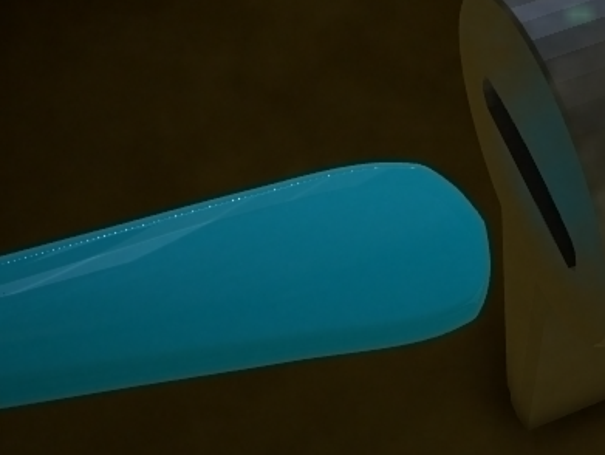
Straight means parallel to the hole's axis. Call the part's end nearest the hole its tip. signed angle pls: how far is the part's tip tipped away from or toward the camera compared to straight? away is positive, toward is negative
+14°
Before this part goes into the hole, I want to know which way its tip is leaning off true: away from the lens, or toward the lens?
Away from the lens
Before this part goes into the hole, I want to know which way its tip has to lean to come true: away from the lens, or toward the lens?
Toward the lens
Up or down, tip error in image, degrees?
Down 8°
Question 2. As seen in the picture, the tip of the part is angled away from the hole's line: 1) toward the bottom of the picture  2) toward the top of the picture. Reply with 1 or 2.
1
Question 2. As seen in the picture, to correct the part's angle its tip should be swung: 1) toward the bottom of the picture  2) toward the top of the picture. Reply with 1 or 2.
2
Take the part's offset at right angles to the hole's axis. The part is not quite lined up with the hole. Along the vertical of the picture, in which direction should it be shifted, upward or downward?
Upward
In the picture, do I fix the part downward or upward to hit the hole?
Fix it upward in the picture.
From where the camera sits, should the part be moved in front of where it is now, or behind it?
in front
